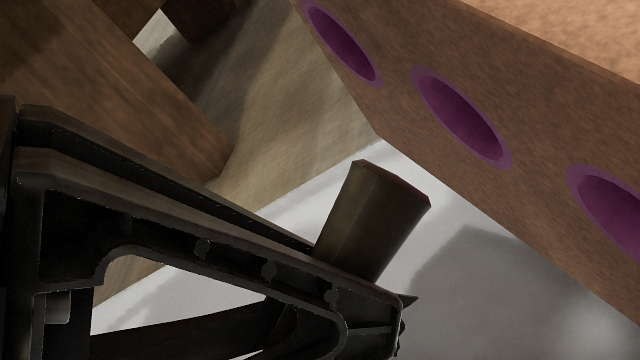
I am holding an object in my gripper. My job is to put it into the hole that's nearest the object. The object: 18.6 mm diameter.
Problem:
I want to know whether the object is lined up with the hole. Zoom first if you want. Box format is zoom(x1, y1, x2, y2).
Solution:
zoom(270, 10, 620, 360)
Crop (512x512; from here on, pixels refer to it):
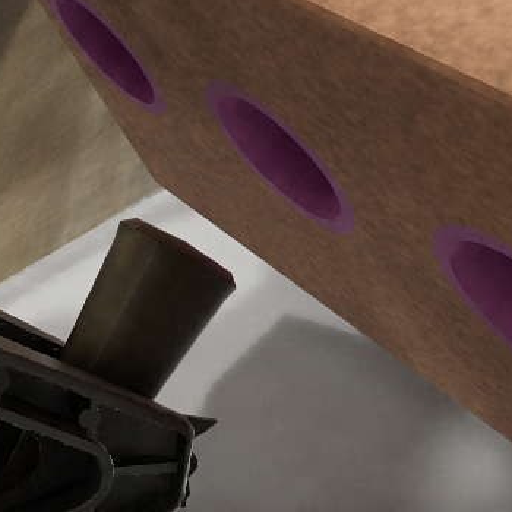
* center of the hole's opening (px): (277, 158)
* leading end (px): (185, 241)
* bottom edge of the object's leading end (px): (240, 272)
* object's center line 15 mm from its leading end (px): (131, 334)
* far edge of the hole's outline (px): (261, 173)
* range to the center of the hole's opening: 16.6 cm
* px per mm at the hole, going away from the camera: 1.9
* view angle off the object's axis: 88.9°
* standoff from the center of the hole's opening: 1.8 cm
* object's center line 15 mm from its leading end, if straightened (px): (107, 315)
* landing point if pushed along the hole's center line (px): (275, 155)
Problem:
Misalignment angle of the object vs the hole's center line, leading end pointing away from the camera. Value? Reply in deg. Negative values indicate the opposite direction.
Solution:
-8.5
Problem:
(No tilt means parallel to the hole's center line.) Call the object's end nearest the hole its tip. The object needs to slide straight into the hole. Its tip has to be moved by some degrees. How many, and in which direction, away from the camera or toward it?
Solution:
8.5 degrees, away from the camera.
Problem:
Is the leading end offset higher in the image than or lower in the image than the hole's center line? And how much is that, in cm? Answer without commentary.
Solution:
0.1 cm higher
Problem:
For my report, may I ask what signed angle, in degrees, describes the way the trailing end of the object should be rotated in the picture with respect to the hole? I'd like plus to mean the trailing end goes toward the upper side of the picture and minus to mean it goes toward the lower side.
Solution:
+16.0°
